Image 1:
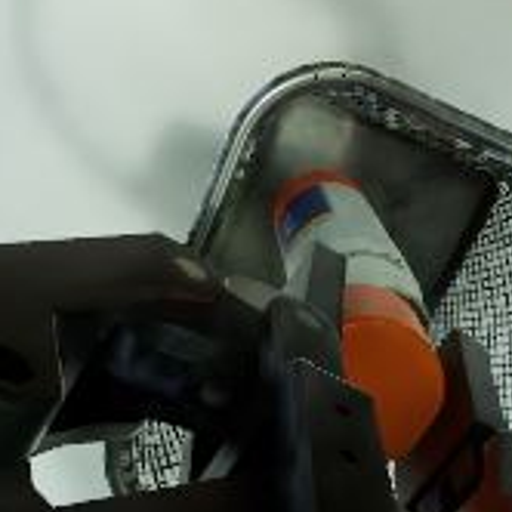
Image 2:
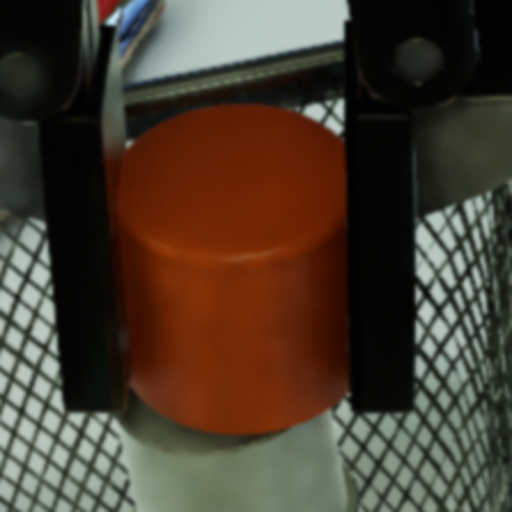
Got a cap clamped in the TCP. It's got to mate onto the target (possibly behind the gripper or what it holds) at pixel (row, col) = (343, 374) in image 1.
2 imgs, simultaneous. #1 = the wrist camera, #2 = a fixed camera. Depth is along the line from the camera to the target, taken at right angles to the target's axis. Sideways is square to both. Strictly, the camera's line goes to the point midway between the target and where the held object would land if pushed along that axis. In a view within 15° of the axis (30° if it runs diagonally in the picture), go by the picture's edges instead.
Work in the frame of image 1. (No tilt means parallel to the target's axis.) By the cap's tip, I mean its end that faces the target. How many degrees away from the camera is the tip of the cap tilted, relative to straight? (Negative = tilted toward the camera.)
7°

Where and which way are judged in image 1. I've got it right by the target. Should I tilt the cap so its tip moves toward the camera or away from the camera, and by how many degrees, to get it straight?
Tip toward the camera, 7°

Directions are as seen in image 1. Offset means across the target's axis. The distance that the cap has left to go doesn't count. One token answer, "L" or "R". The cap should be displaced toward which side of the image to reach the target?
R

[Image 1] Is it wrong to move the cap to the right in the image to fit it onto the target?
No
